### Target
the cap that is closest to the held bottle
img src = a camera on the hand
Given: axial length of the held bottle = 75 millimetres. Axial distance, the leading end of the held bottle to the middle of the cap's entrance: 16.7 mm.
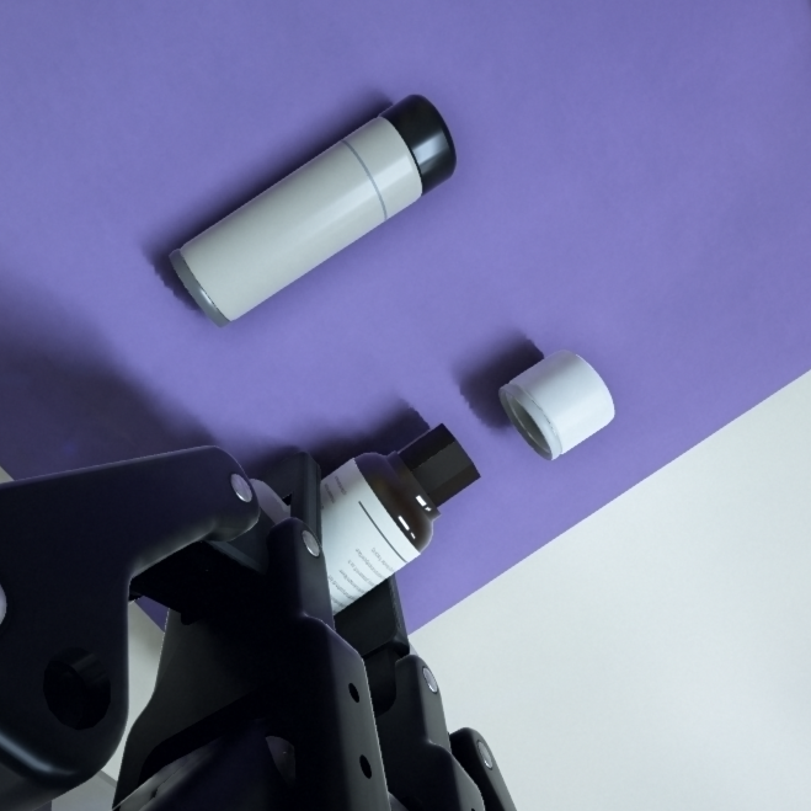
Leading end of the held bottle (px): (459, 448)
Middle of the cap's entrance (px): (524, 424)
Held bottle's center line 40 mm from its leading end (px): (325, 544)
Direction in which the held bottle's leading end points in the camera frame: [0.81, -0.58, -0.03]
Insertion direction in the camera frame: [0.83, -0.55, -0.02]
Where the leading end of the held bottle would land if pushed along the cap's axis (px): (517, 410)
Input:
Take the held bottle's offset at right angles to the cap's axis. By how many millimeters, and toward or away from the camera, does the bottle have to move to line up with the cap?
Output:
2.9 mm away from the camera.
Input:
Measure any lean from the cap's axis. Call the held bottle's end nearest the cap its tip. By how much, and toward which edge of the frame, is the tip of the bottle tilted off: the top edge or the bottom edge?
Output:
2° toward the top edge
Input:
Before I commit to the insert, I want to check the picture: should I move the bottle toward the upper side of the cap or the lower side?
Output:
Move it toward the lower side in the picture.
